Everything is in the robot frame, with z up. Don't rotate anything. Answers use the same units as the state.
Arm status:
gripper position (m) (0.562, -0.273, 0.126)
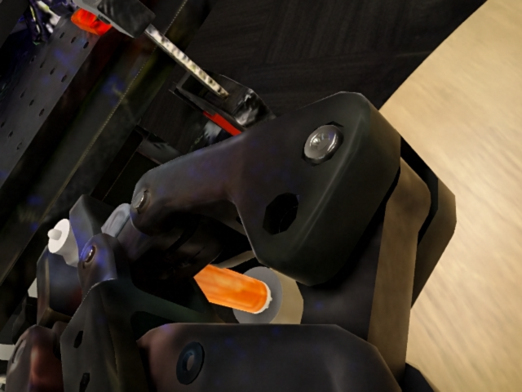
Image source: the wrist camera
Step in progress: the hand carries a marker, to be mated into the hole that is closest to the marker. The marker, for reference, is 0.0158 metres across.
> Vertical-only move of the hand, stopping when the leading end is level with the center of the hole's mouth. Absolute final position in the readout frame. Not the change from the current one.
(0.562, -0.273, 0.124)
